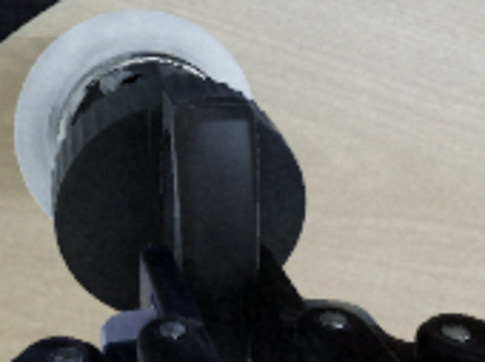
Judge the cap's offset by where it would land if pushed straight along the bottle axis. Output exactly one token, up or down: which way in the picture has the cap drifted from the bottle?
down

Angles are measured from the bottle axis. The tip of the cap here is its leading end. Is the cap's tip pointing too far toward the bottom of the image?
No

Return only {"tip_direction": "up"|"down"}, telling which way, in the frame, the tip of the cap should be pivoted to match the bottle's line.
{"tip_direction": "down"}

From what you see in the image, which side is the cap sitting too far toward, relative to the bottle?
The right

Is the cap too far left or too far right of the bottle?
right
